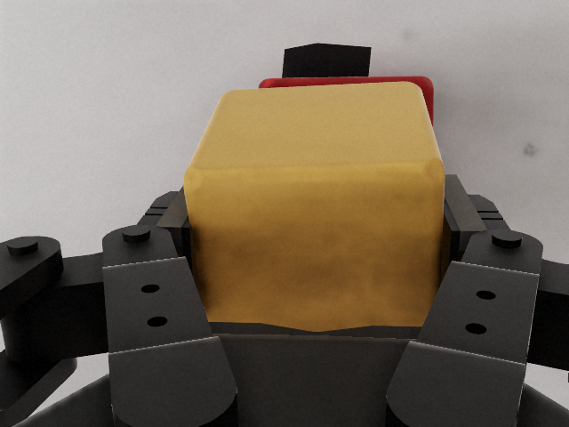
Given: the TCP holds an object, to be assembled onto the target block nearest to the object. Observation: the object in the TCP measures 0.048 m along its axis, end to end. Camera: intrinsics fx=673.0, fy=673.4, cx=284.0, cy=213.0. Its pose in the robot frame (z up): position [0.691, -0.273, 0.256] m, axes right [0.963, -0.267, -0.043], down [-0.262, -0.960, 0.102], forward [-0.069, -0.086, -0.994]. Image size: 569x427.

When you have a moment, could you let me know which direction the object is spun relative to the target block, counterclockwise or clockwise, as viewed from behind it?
Counterclockwise
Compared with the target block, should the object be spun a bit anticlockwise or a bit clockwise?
clockwise
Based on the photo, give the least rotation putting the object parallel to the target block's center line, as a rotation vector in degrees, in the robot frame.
[-22, 9, 0]
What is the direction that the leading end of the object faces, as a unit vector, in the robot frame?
[0.15, 0.38, -0.91]
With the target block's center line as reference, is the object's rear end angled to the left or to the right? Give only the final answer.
Left
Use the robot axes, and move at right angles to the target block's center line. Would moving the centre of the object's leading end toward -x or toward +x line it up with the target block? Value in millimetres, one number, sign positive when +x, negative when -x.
6.4
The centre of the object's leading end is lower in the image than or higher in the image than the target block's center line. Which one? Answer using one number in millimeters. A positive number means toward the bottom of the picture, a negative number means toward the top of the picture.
1.8
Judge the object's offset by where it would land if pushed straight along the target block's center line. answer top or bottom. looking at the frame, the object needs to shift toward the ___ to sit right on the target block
top
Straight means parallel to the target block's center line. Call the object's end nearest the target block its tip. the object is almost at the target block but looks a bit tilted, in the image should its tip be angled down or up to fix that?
its tip should be angled down.
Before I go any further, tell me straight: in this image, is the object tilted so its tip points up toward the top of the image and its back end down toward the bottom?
Yes
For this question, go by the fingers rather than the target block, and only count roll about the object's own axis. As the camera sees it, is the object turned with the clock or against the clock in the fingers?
against
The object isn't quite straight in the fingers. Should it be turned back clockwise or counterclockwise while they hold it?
It should be turned back clockwise, 3.3 degrees.
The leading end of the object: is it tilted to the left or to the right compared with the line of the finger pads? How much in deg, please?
Right, 1.0 deg
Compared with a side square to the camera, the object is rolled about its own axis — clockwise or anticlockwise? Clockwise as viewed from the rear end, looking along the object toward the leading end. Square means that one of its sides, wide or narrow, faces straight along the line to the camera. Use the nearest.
Anticlockwise
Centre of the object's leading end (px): (324, 172)
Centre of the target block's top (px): (346, 164)
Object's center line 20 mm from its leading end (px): (321, 211)
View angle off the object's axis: 26.2 deg
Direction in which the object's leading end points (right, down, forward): [0.08, -0.49, 0.87]
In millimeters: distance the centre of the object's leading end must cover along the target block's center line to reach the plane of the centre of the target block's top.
Can't tell exactly when looking along the axis: roughly 0 to 17 mm. A side view would help.
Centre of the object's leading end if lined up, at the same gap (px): (348, 165)
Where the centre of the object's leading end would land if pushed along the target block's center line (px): (323, 170)
